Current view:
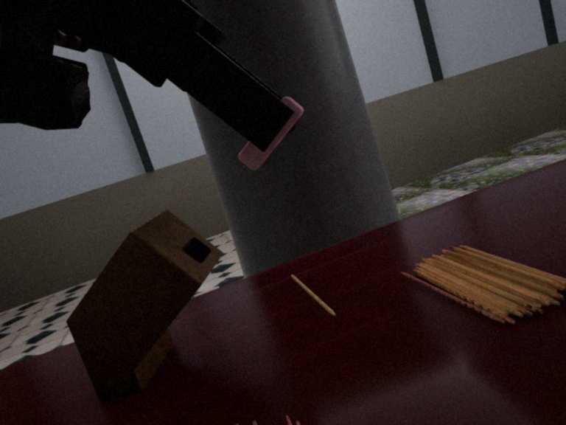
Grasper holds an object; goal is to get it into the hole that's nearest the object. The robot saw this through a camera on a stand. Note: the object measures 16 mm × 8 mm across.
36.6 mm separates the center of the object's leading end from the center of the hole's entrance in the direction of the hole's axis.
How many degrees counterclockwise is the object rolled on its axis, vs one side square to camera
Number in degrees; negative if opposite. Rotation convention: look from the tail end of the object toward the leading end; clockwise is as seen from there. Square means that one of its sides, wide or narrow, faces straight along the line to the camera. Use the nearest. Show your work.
Across its leading end, its midline runs from [239, 155] to [257, 170]
Square to the camera, that would run from [239, 155] to [257, 169]
So it's rolled about 2° clockwise
Answer: -2
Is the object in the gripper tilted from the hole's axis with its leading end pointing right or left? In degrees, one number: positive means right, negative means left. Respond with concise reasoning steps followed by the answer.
Leading end at [248, 162]
20 mm back along its center line: [284, 116]
If it were straight, that would be at [283, 115]
The difference has a component of 1.4 px right
At about 3.01 px/mm, that's 1.4 / 3.01 = 0.5 mm
Its tail end leans asin(0.5 / 20) = 1° that way, so its leading end points left
Answer: -1
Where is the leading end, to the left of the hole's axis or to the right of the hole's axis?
left
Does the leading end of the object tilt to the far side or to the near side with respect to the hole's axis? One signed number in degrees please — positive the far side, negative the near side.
0
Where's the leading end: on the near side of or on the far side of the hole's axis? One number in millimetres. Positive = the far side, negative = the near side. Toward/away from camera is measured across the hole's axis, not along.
0.9
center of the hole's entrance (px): [197, 249]
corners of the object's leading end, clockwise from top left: [235, 157], [242, 152], [259, 167], [254, 173]
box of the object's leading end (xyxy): [235, 152, 259, 173]
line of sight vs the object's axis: 79 deg
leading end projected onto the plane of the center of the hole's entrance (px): [188, 241]
